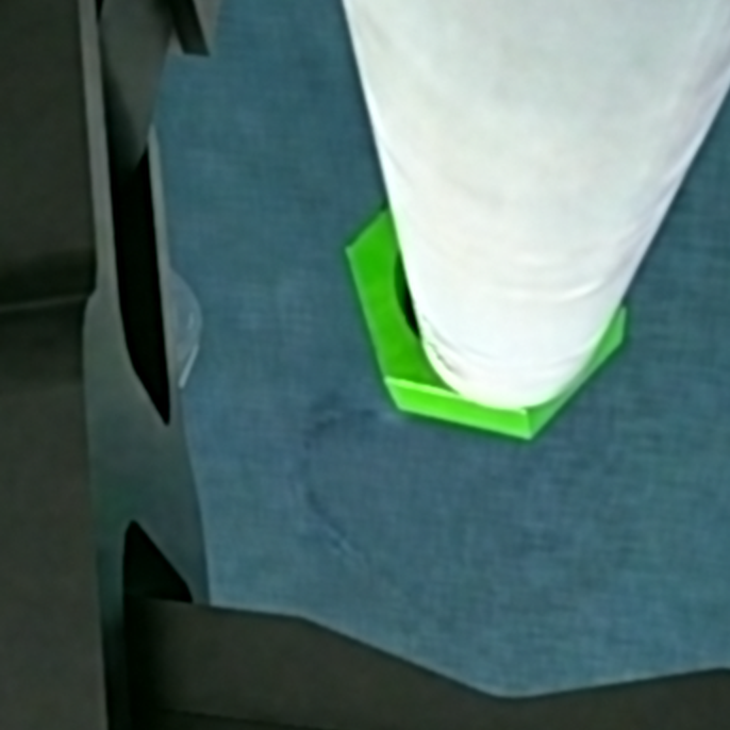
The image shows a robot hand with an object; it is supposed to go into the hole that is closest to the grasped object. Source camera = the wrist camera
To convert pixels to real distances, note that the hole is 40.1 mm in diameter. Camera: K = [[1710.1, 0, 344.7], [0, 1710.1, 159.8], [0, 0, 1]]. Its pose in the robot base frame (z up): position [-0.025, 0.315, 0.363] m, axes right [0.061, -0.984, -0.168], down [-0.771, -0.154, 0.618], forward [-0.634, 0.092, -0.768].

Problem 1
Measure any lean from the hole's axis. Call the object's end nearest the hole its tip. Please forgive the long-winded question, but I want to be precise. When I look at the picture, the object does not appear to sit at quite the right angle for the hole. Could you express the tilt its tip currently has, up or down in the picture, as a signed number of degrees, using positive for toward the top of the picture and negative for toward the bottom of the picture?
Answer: +5°

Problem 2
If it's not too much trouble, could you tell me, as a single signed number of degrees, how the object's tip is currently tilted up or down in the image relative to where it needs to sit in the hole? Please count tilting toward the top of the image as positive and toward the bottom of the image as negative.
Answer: +5°

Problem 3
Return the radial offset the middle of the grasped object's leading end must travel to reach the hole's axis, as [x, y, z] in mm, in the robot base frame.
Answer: [4.8, 7.3, -8.4]

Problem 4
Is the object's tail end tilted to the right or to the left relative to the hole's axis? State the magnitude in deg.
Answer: right, 3 degrees

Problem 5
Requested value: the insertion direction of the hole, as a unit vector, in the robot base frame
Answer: [-0.83, -0.08, -0.55]

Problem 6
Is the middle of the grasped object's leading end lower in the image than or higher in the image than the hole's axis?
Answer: lower

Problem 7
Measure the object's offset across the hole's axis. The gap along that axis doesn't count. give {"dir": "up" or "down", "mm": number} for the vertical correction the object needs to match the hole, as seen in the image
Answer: {"dir": "up", "mm": 10.8}

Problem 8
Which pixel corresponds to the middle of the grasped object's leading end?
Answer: x=509, y=319

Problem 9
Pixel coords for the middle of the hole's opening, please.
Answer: x=483, y=276

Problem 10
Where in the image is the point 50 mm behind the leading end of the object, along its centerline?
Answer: x=513, y=281

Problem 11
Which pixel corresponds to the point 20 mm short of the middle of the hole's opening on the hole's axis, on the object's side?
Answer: x=479, y=252

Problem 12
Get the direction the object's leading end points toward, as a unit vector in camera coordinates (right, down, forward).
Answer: [0.08, 0.24, 0.97]

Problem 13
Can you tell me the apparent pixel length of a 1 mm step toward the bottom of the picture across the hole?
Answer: 4.3

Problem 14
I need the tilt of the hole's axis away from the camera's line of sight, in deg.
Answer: 15 degrees

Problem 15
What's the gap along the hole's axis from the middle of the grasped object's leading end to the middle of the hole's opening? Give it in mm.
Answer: Unclear from nearly end-on: about 0 to 21 mm. A side view would help.

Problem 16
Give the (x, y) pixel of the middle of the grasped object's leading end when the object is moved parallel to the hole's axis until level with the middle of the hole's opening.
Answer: x=509, y=323

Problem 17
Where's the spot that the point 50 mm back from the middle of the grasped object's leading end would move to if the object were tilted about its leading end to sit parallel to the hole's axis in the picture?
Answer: x=500, y=259
